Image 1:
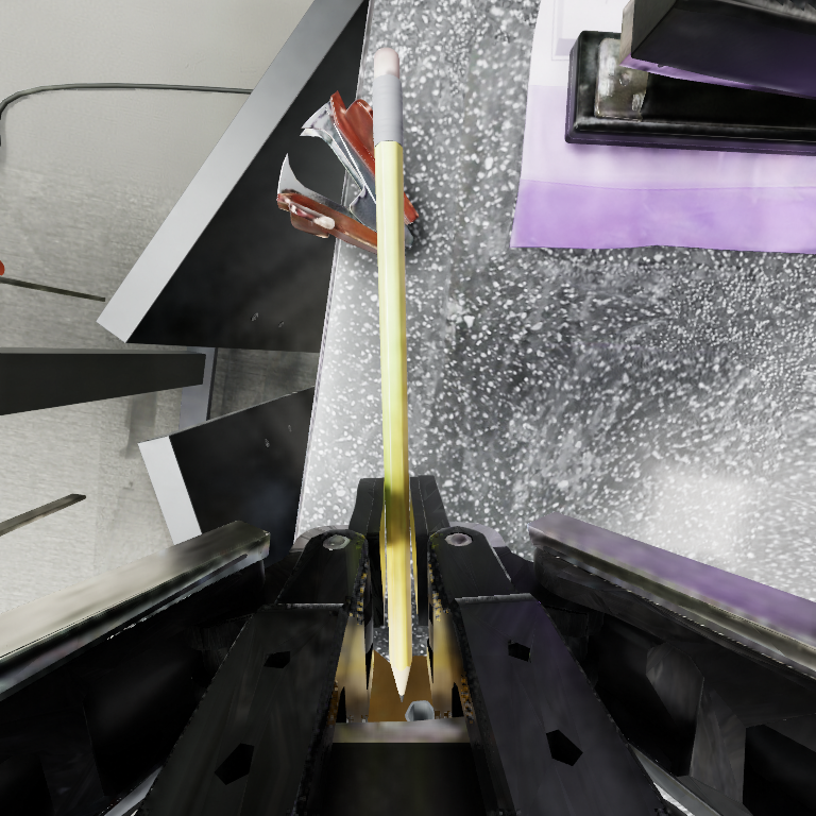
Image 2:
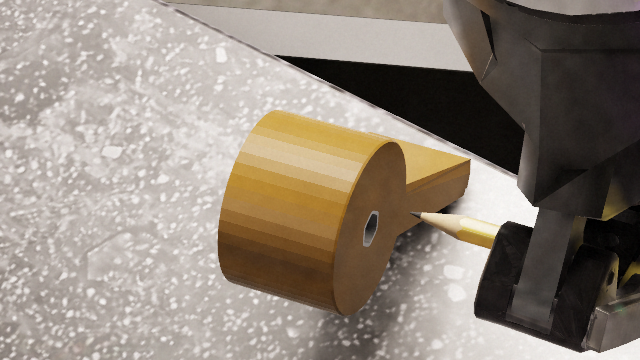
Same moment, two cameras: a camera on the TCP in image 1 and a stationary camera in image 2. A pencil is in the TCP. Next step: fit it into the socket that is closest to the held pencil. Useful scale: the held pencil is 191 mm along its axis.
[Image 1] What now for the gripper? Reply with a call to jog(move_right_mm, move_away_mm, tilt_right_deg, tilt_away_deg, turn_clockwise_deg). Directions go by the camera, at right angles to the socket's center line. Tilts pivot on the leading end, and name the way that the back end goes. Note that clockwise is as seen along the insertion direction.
jog(6.3, 3.4, -1, 0, 0)
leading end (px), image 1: (402,701)
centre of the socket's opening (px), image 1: (420,714)
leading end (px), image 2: (410,212)
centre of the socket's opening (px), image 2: (370,228)
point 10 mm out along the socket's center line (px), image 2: (404,238)
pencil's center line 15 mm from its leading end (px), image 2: (460,227)
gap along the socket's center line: 9.6 mm
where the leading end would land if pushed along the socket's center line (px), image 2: (377,203)
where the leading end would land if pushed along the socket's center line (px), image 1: (403,726)
